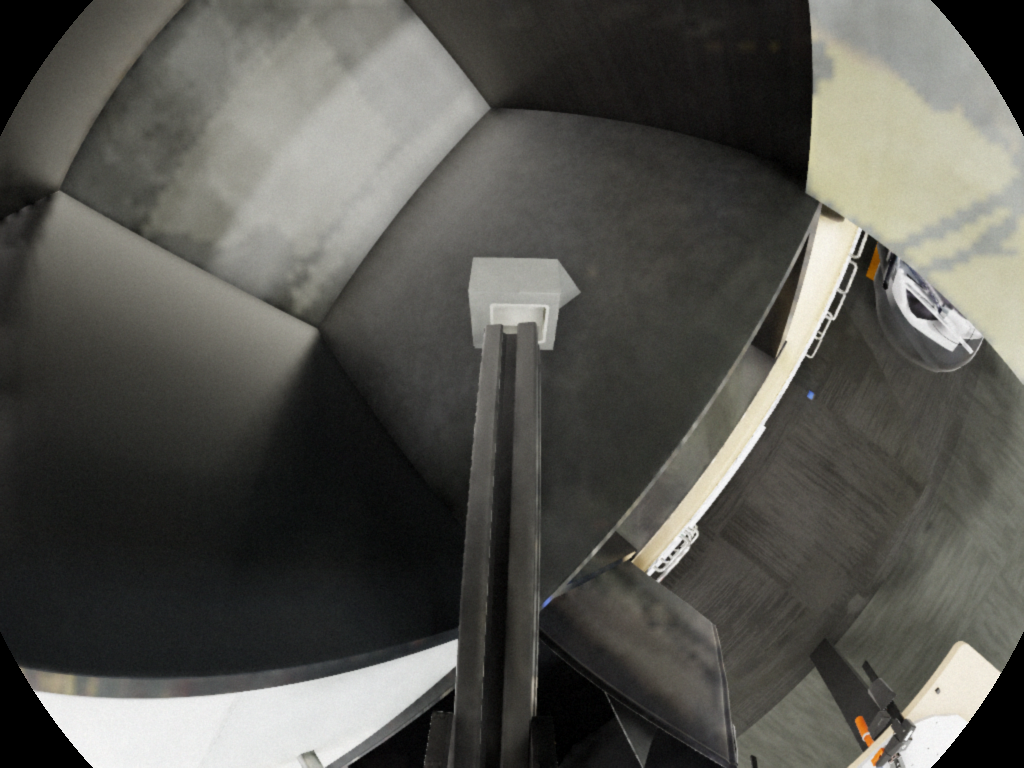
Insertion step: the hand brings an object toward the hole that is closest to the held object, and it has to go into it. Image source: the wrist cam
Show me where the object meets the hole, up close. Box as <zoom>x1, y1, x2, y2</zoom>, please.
<zoom>350, 240, 670, 560</zoom>
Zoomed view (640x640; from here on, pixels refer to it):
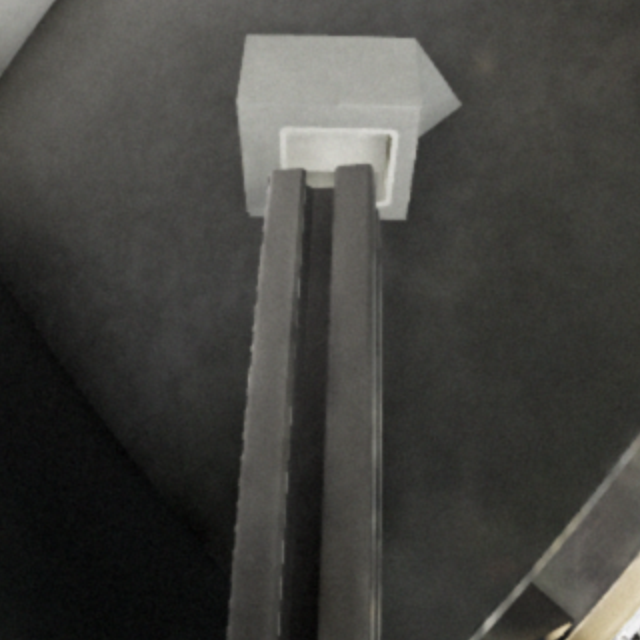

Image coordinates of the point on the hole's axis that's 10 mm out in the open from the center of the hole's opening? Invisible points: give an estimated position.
(337, 194)

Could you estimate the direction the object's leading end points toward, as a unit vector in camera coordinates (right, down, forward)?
[0.03, -0.82, 0.57]

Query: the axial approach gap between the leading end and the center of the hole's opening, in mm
27

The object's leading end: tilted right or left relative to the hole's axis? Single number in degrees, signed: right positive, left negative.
0.9

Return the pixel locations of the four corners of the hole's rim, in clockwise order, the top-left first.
(285, 131), (392, 134), (385, 202), (288, 200)

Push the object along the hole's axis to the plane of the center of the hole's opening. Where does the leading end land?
(328, 124)

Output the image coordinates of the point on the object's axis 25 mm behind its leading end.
(323, 283)

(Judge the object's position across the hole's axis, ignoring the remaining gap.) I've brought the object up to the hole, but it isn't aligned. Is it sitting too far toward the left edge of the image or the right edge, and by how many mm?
The left edge, 3 mm

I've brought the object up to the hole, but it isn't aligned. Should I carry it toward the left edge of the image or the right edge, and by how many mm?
The right edge, 3 mm

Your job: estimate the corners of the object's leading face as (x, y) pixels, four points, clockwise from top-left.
(268, 170), (372, 163), (381, 229), (285, 235)

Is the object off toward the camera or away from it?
toward

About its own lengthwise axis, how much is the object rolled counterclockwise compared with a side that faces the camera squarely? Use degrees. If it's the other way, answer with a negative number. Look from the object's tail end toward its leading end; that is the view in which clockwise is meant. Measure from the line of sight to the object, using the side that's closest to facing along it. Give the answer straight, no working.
9.0

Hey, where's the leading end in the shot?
(326, 201)

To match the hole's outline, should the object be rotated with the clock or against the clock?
with

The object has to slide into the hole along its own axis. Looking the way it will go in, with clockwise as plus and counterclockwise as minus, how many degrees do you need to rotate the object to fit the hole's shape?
+8.2°

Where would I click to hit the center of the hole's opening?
(337, 168)
